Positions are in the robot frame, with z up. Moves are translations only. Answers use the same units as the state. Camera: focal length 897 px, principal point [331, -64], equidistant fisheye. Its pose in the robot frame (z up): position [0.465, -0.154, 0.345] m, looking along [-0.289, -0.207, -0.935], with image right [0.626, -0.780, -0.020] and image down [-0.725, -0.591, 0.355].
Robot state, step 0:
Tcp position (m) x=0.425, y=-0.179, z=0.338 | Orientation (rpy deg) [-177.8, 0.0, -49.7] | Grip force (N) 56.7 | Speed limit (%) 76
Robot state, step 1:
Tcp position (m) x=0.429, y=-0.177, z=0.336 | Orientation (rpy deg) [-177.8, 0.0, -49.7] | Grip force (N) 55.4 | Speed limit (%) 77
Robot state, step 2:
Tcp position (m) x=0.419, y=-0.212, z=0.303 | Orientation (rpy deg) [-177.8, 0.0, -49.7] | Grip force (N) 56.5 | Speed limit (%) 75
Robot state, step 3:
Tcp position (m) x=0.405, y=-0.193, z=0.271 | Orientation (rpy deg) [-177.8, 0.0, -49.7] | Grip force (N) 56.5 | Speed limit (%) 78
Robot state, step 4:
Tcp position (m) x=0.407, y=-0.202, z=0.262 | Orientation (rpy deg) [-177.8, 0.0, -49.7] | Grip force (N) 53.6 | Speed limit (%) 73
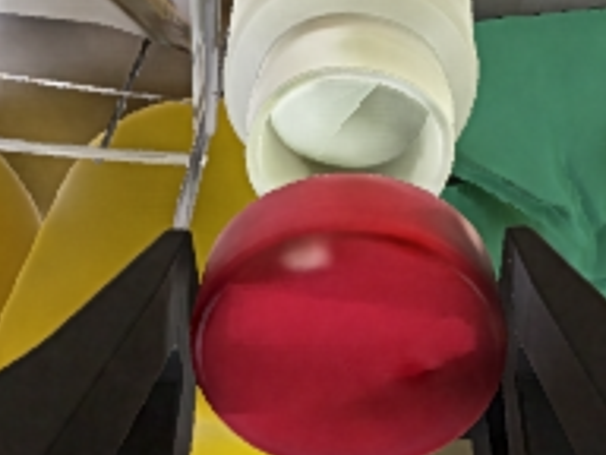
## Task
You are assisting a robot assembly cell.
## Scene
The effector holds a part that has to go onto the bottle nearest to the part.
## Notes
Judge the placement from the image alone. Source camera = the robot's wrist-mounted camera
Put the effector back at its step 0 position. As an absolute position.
x=0.425, y=-0.179, z=0.338

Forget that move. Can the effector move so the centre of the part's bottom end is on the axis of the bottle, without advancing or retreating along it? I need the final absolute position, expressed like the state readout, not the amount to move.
x=0.409, y=-0.201, z=0.262

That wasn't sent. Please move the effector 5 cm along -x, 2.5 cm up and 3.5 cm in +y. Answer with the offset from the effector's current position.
x=-0.050, y=0.035, z=0.025
